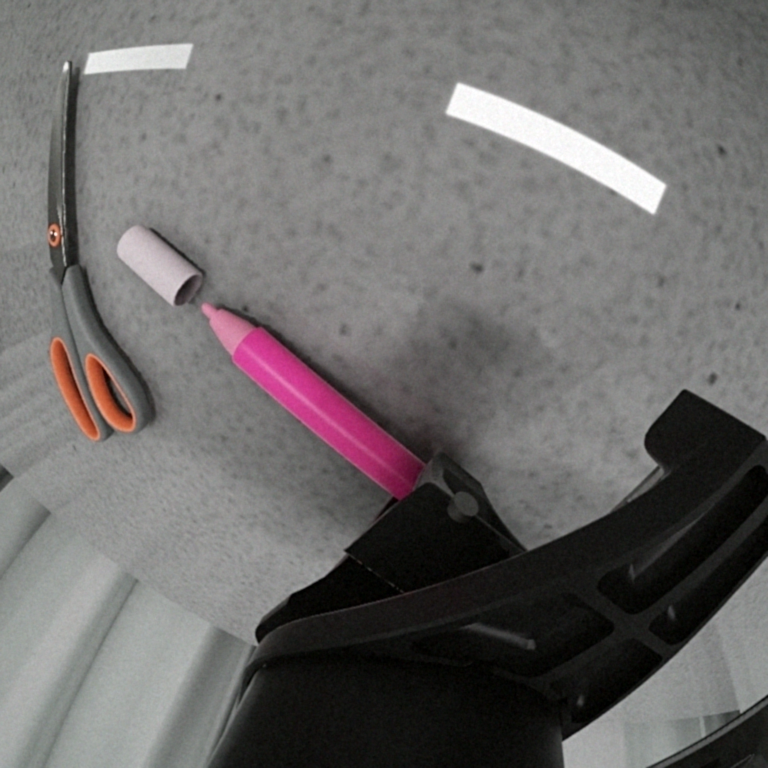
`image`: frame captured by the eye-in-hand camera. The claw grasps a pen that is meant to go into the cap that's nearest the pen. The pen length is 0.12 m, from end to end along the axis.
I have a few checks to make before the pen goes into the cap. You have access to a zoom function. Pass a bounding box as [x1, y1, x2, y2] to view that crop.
[160, 250, 270, 360]
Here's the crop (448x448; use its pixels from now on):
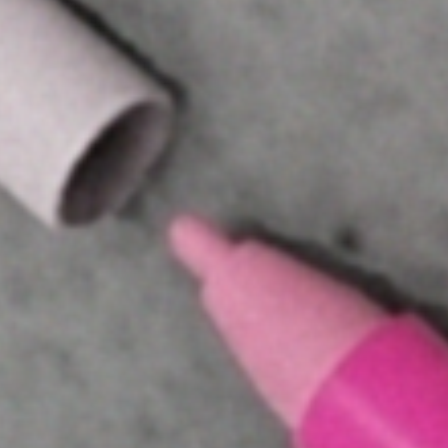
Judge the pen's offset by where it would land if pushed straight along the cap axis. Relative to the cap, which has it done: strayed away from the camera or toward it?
toward
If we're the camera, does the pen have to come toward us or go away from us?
away from us
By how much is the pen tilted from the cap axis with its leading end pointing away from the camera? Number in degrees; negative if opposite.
4
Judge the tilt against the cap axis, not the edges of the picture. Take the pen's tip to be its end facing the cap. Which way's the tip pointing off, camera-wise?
Away from the camera.
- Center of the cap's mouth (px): [113, 164]
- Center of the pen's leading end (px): [179, 226]
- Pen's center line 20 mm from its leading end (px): [333, 364]
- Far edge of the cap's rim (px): [135, 183]
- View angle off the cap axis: 66°
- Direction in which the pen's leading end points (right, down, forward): [-0.77, -0.64, -0.05]
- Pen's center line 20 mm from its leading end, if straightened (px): [342, 361]
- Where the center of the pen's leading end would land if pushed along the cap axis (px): [105, 162]
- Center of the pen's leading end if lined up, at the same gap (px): [187, 226]
